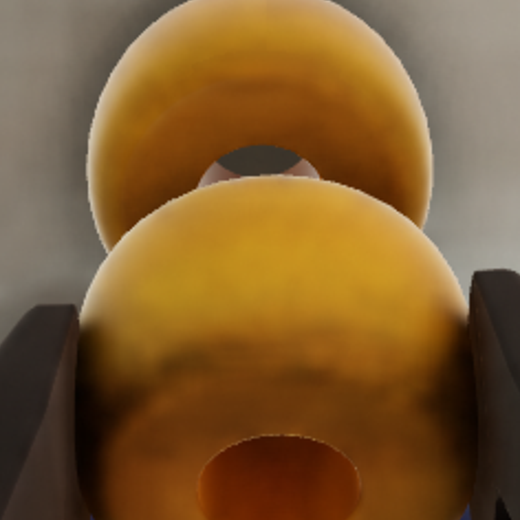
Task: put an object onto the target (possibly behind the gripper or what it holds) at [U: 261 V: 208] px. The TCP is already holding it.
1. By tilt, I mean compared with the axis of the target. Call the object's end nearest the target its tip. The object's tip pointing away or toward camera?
toward

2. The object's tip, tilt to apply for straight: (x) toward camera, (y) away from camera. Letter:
y

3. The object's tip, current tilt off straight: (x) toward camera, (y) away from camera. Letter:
x

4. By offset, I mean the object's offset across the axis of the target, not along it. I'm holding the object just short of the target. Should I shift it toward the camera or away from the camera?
I should shift it toward the camera.

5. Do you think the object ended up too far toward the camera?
No

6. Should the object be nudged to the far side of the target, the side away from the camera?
No
